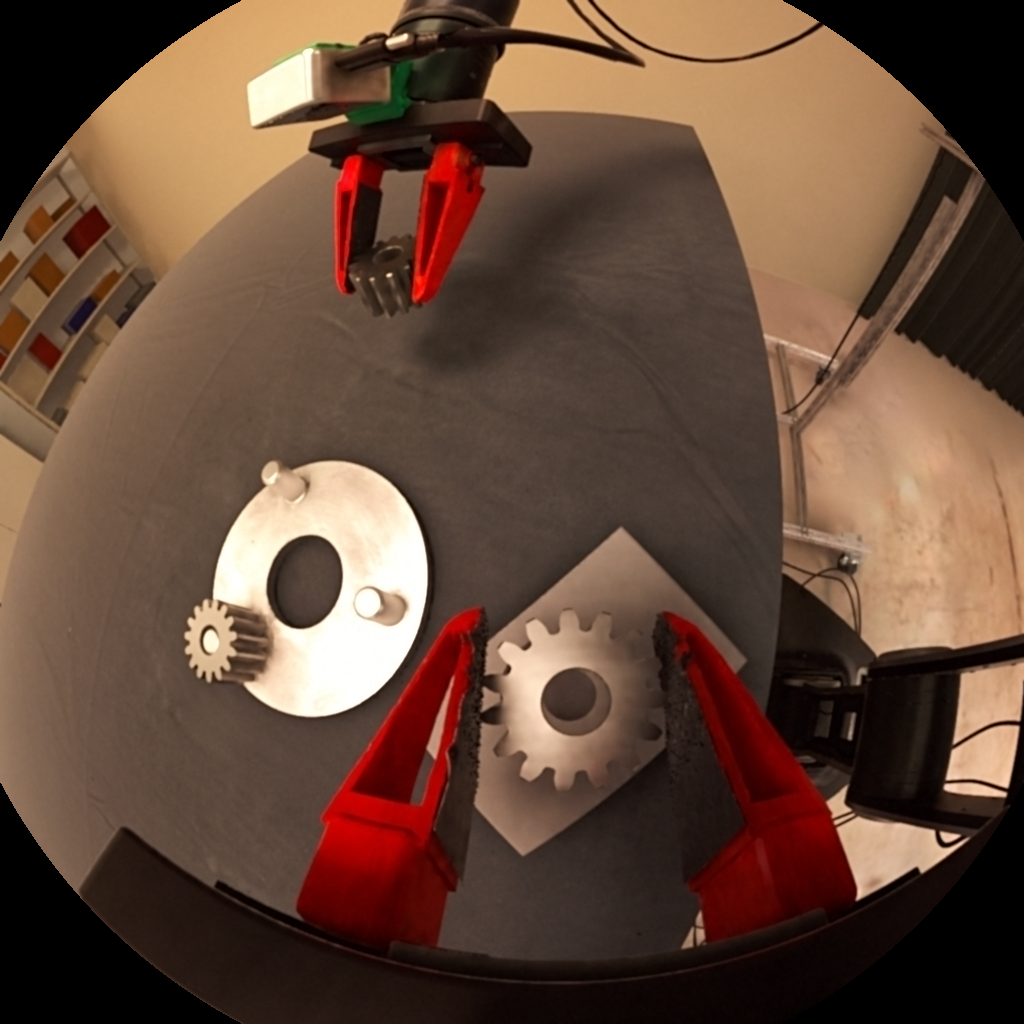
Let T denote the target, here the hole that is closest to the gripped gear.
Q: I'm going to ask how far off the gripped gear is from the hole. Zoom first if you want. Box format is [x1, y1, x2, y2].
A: [460, 550, 720, 810]
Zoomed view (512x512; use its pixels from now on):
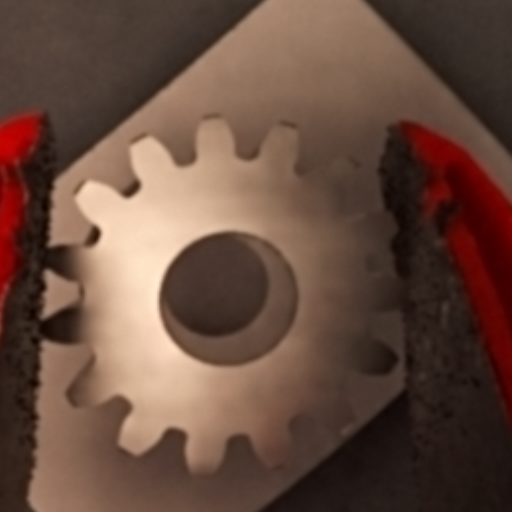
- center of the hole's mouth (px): [194, 276]
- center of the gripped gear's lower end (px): [216, 286]
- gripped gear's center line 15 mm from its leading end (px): [222, 292]
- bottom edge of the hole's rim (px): [195, 388]
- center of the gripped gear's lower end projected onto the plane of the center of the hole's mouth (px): [207, 270]

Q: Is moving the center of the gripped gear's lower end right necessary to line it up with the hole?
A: no

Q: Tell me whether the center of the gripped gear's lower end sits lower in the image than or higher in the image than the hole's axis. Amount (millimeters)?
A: 1.3 mm higher

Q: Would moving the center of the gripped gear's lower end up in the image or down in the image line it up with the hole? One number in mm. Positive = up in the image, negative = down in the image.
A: -1.3

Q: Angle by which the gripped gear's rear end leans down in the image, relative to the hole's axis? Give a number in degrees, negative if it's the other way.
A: -1
